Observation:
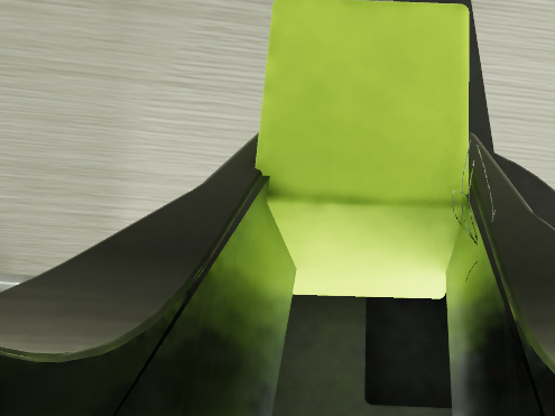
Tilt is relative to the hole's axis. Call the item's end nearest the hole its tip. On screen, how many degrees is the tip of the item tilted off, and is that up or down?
8.9°, up
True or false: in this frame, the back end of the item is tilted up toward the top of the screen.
False
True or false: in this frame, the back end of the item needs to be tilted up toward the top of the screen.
True
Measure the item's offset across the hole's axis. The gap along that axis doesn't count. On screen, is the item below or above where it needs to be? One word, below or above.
above
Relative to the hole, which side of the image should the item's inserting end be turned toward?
Left
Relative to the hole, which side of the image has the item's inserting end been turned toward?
Right
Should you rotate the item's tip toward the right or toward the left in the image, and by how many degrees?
Toward the left, 12.3°
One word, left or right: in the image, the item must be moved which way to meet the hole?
right
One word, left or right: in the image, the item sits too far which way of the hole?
left
